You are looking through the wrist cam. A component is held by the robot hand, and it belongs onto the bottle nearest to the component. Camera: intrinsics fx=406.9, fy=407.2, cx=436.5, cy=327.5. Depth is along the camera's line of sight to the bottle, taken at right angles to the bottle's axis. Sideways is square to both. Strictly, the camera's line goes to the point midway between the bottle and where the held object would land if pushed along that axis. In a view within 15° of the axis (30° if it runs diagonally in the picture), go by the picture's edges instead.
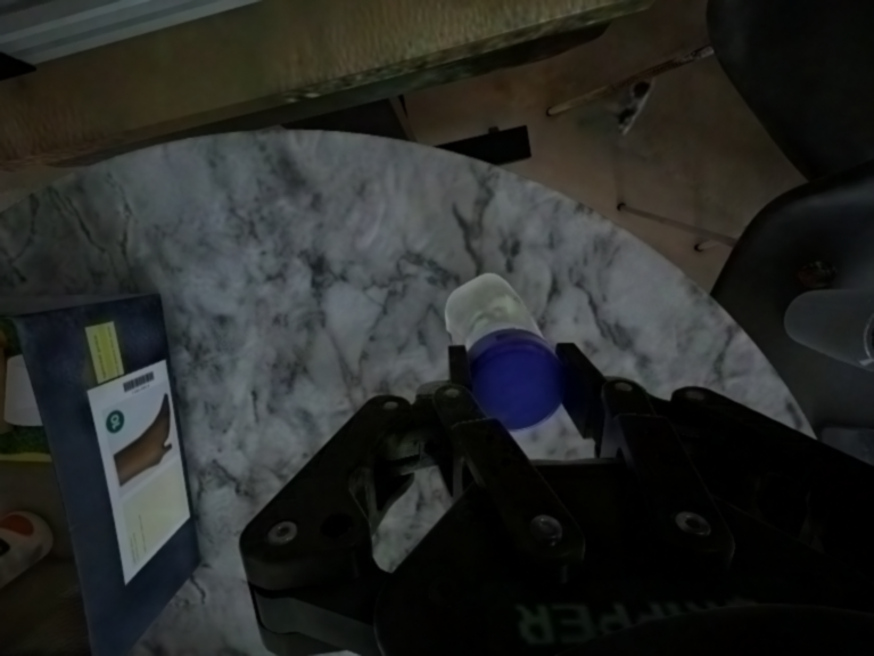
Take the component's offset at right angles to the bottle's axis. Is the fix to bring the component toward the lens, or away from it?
Away from the lens, 5.6 mm.
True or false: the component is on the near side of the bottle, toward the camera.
True
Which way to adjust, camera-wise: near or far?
Far.
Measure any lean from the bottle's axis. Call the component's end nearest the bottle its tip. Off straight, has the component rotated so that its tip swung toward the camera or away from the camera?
Toward the camera
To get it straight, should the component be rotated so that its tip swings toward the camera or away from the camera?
Away from the camera
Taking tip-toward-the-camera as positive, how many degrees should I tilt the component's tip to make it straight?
-11.0 degrees
